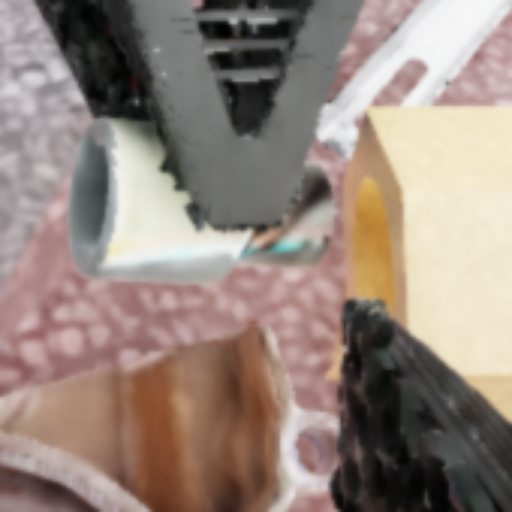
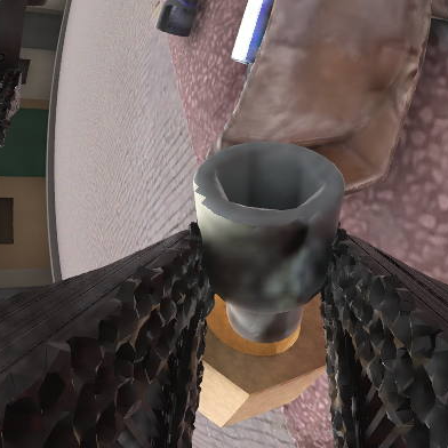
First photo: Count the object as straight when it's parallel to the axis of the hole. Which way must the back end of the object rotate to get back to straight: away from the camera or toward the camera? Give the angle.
Away from the camera, 20°
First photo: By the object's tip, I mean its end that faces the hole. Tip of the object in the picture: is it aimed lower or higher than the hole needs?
lower
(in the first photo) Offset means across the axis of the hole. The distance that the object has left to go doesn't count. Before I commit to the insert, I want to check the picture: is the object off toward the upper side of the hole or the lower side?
It's off toward the upper side in the picture.
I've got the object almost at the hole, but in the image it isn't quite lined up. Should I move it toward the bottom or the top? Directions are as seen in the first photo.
bottom
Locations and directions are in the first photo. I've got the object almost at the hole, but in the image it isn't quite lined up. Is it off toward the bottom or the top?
top
